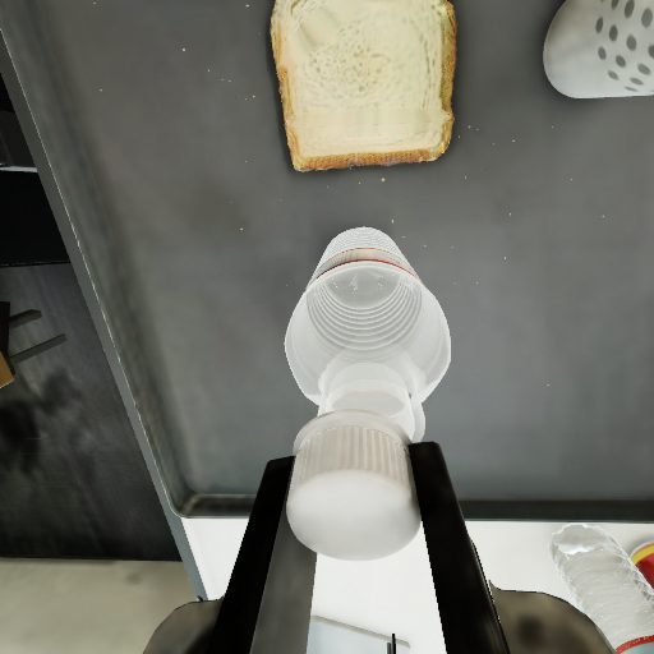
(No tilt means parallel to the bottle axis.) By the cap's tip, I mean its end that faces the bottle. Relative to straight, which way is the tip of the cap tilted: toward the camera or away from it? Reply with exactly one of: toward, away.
toward
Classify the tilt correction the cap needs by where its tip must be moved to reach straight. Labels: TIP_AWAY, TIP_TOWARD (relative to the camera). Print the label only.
TIP_AWAY
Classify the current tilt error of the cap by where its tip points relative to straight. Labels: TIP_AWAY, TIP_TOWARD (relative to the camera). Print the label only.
TIP_TOWARD
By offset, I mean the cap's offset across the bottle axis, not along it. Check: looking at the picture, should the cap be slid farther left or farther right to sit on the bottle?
Farther right
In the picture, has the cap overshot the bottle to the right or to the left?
It has overshot to the left.
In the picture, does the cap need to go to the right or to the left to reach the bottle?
It needs to go to the right.
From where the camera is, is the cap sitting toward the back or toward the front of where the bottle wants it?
back
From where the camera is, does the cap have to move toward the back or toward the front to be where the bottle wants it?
front
